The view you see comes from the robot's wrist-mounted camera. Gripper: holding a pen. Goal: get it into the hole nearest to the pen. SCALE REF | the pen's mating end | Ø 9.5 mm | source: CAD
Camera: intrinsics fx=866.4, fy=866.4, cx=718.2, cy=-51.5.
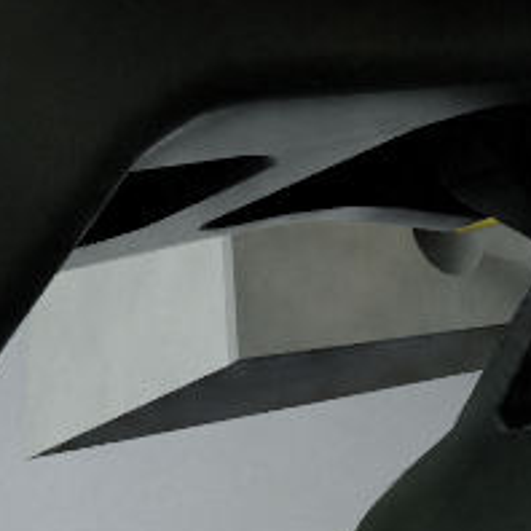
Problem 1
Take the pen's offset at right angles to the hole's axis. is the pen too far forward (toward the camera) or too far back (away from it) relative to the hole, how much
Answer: too far forward, 4.3 mm
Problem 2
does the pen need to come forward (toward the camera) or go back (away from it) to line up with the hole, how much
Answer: back, 4.3 mm
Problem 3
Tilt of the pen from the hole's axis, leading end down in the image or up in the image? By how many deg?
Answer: 0 deg
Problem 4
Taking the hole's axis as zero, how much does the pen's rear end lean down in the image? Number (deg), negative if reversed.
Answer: 0
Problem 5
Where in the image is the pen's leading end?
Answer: [455, 219]
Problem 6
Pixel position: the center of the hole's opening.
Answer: [449, 222]
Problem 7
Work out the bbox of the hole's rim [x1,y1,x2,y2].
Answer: [409, 173, 485, 275]
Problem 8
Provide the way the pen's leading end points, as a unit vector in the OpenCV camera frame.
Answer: [-0.83, 0.46, 0.32]
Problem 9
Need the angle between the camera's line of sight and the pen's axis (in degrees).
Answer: 49 deg
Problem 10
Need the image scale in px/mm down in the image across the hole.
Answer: 6.9
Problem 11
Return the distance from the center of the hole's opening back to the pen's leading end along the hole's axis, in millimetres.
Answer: 4.8 mm
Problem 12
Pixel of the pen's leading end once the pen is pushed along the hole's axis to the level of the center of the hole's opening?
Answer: [430, 232]
